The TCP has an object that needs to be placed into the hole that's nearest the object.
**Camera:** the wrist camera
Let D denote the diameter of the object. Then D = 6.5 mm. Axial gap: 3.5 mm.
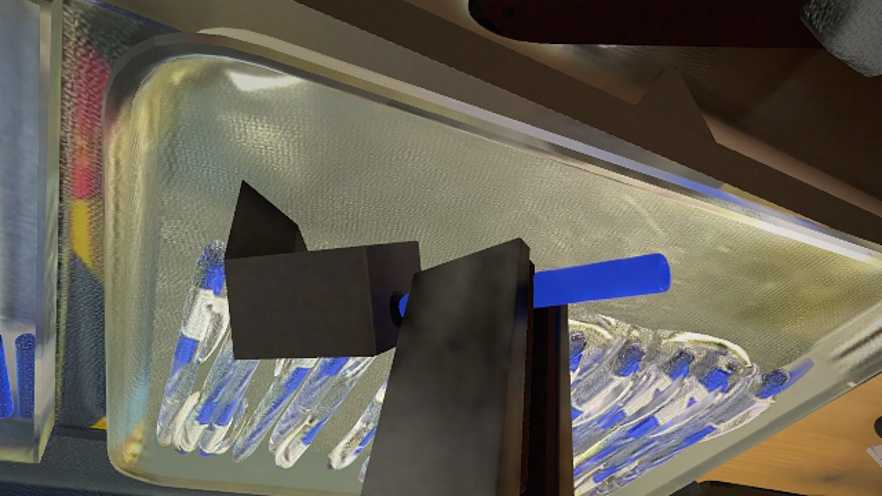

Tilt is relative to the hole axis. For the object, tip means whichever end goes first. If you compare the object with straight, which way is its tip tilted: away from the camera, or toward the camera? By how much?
Away from the camera, 16.0 degrees
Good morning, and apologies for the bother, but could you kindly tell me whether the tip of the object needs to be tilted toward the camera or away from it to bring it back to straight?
Toward
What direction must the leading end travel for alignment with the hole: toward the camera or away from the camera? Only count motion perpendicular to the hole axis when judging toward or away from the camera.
away
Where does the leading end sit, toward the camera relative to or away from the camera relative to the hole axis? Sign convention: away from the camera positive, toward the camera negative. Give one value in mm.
-4.0
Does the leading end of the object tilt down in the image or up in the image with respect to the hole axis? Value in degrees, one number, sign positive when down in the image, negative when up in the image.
3.4
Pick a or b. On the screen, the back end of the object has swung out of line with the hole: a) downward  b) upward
b
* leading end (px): (404, 308)
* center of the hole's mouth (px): (398, 308)
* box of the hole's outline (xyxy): [389, 289, 407, 327]
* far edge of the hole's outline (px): (407, 307)
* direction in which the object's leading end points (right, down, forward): [-0.77, 0.16, 0.61]
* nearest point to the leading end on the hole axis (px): (412, 307)
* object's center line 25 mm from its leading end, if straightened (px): (517, 301)
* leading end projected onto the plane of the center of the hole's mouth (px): (390, 308)
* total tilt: 16.4 deg
